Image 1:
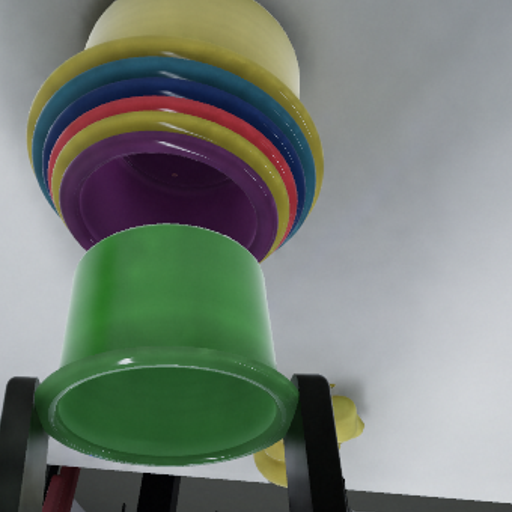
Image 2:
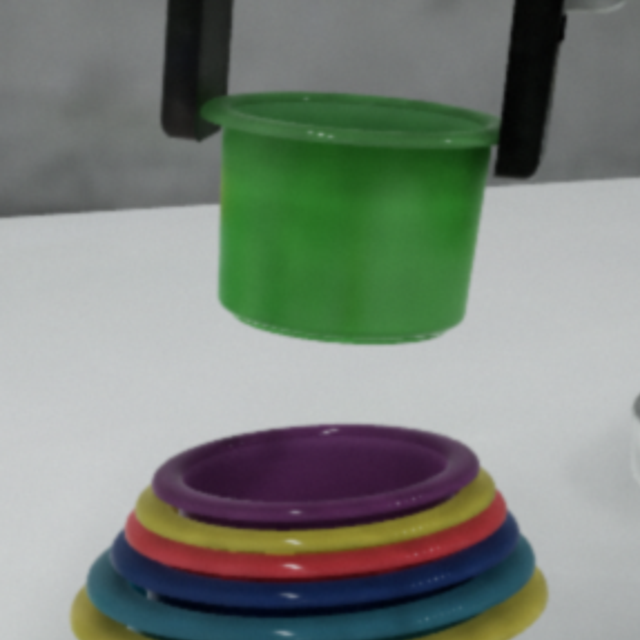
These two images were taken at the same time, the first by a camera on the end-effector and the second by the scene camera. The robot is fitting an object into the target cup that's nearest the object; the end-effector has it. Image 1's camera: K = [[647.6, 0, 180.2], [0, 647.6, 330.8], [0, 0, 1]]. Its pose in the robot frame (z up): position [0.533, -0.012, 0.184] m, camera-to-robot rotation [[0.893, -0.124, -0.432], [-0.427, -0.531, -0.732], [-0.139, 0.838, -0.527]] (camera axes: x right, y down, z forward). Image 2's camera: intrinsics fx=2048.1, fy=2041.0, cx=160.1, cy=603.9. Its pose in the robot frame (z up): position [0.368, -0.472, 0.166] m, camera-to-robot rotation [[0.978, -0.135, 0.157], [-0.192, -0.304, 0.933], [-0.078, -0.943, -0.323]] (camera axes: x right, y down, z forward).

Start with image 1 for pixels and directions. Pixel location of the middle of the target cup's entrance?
[166, 224]
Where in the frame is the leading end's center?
[168, 279]
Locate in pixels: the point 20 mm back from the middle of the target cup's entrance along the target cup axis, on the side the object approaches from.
[154, 284]
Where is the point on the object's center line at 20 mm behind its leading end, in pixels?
[168, 352]
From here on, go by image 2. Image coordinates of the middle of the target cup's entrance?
[314, 461]
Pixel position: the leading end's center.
[339, 318]
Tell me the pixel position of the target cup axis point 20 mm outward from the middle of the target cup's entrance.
[307, 353]
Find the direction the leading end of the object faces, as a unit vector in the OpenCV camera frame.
[-0.06, 0.93, 0.36]
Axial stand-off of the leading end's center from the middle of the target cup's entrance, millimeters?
24.5 mm
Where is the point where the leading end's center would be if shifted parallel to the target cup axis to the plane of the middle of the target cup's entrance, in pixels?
[346, 449]
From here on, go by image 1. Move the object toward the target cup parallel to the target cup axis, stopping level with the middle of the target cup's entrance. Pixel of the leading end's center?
[183, 204]
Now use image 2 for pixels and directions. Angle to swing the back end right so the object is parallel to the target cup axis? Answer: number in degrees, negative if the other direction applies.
-8.0
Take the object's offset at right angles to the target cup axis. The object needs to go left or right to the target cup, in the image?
Left
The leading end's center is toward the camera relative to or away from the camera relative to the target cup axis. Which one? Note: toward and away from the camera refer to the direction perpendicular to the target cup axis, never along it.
Away
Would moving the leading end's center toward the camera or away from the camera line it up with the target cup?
Toward
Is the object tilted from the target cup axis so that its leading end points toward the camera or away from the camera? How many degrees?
1.5° away
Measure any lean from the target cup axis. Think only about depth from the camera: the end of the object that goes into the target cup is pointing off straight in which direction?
Away from the camera
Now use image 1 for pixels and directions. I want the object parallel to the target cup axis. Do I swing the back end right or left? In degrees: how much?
8.0° left
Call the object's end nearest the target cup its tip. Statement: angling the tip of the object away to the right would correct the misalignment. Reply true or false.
true
